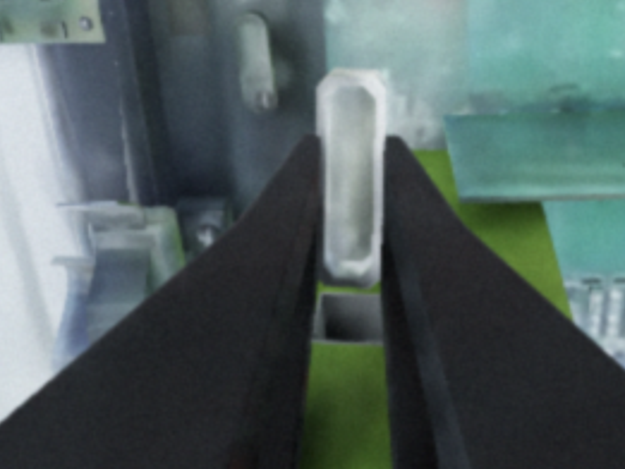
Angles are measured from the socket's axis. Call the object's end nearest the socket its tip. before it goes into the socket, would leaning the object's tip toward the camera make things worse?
yes
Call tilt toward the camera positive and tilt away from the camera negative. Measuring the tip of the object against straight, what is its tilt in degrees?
+15°
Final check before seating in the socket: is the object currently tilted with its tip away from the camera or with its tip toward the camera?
It is tilted with its tip 15° toward the camera.
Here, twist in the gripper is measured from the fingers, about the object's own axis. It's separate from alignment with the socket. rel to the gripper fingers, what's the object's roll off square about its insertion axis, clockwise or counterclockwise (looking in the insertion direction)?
clockwise
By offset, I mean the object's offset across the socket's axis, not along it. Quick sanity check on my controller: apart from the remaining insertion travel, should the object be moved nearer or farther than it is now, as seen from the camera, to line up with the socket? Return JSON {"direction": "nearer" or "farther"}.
{"direction": "farther"}
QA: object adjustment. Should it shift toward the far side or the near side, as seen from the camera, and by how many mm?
Far side, 2.7 mm
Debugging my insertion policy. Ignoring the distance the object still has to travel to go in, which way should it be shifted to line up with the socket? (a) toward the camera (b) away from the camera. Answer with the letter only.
b
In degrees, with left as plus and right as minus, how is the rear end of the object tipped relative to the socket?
-4°
